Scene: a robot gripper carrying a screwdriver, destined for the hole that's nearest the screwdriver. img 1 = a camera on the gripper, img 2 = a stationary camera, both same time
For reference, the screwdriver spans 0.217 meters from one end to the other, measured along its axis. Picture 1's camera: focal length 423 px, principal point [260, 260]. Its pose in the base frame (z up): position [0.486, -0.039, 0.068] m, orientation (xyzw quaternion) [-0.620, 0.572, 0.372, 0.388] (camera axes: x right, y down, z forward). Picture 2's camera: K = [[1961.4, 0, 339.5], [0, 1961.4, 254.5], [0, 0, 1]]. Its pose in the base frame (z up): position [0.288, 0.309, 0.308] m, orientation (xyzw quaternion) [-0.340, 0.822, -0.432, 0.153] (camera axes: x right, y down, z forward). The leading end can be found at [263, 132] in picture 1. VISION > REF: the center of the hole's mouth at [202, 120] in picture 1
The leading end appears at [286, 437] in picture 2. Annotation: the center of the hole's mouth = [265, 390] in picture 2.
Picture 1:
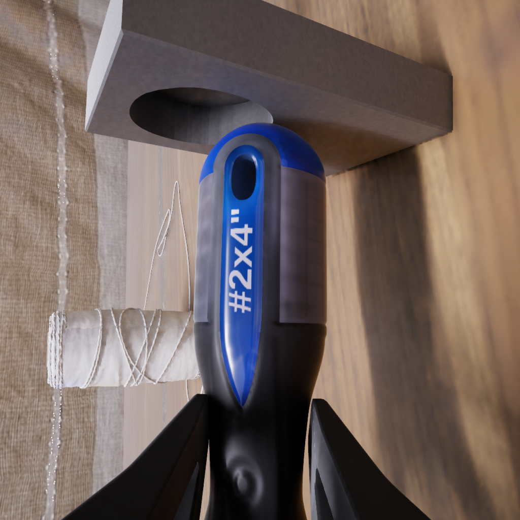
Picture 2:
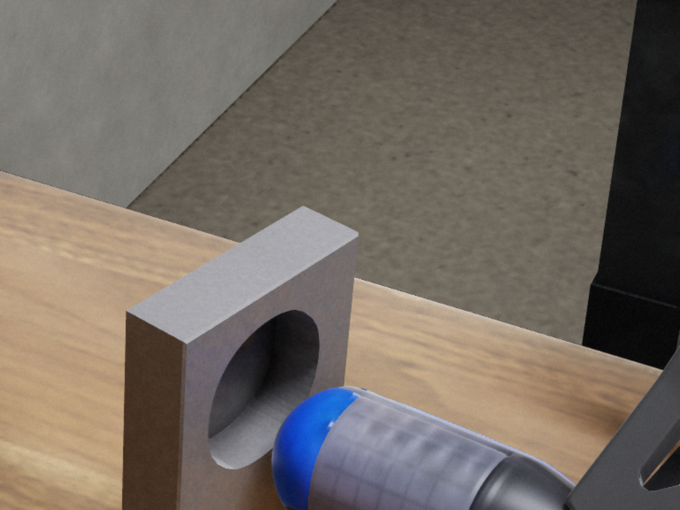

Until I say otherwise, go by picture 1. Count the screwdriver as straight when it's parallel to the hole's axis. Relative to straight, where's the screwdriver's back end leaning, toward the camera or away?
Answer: It's leaning toward the camera.
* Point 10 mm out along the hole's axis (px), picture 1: [200, 156]
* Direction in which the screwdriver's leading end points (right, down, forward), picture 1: [0.02, -0.98, 0.17]
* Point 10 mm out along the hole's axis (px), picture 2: [300, 409]
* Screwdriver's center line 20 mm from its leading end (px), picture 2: [362, 469]
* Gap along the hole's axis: 2.1 mm
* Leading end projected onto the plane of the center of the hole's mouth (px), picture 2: [279, 433]
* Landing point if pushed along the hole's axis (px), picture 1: [263, 125]

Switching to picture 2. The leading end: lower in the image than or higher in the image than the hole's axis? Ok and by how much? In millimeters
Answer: Lower, 6.8 mm

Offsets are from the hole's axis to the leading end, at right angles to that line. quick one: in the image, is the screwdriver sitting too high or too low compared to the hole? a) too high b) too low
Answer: b

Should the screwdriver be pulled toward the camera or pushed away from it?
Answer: pulled

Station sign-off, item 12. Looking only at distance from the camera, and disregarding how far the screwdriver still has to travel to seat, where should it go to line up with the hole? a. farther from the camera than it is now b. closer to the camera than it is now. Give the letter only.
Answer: b
